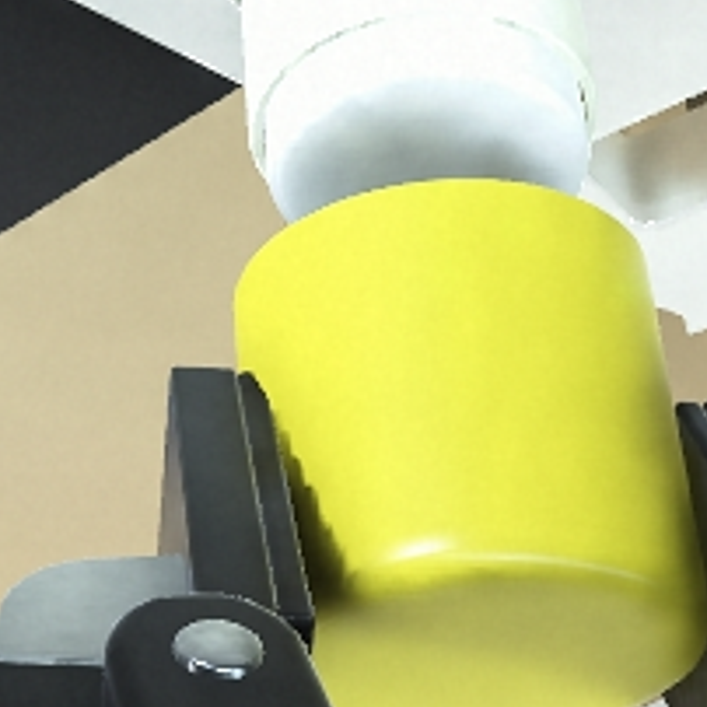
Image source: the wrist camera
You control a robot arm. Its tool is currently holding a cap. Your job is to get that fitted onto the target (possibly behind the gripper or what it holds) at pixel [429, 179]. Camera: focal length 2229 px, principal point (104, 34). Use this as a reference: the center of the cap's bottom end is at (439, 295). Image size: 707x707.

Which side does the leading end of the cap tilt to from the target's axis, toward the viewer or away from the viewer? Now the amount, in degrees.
5 deg toward
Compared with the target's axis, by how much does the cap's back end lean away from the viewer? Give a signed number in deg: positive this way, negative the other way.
5
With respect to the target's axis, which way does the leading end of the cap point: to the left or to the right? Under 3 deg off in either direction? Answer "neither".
neither
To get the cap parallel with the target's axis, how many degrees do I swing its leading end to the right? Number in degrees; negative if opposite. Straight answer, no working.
0
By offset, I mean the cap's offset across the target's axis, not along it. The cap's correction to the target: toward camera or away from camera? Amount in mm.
Toward camera, 5.5 mm.
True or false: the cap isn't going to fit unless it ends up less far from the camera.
True
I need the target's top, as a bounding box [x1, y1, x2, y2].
[268, 69, 591, 278]
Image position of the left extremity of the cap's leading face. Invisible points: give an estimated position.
(235, 316)
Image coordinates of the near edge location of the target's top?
(416, 69)
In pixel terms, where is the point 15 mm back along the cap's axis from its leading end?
(461, 472)
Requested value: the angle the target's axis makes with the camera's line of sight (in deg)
50
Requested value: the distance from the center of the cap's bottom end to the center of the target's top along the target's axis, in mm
6.9
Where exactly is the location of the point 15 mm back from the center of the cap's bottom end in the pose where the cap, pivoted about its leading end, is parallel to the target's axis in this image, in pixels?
(459, 463)
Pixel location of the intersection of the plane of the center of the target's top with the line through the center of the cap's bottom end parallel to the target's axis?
(430, 224)
